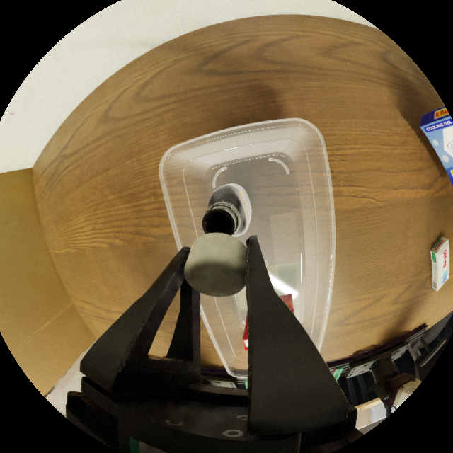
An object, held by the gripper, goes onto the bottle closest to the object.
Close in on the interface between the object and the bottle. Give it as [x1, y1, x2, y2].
[160, 180, 290, 310]
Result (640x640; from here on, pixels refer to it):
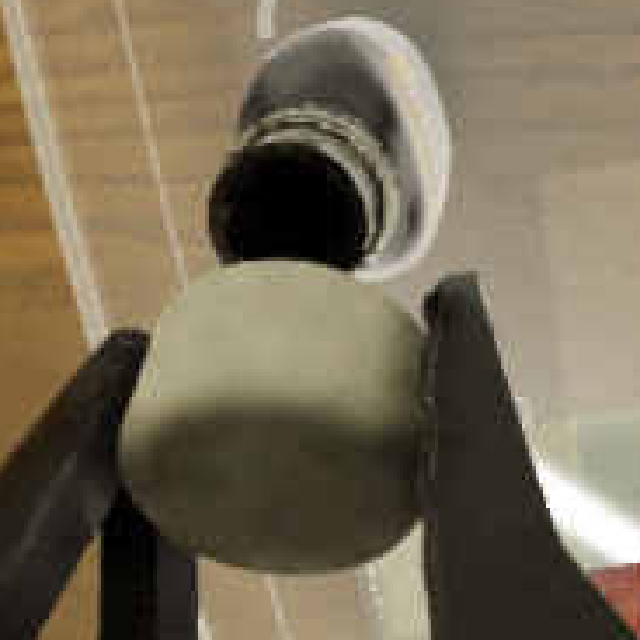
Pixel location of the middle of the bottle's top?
[284, 224]
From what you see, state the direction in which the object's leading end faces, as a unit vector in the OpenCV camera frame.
[0.09, -0.55, 0.83]
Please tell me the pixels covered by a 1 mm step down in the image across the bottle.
6.6
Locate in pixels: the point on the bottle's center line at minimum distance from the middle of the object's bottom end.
[195, 324]
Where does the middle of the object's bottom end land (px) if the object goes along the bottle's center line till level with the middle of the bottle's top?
[353, 259]
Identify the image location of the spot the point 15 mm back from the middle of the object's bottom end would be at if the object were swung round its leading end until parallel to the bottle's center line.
[251, 448]
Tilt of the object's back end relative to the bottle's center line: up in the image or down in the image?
Down
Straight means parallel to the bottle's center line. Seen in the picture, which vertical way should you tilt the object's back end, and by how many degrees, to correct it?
Up, 17°
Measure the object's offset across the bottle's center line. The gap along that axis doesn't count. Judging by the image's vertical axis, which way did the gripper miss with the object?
Down
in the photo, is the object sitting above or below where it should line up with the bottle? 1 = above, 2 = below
2
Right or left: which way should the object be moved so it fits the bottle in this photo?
left
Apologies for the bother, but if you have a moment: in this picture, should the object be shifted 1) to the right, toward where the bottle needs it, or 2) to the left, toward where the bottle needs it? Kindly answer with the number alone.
2
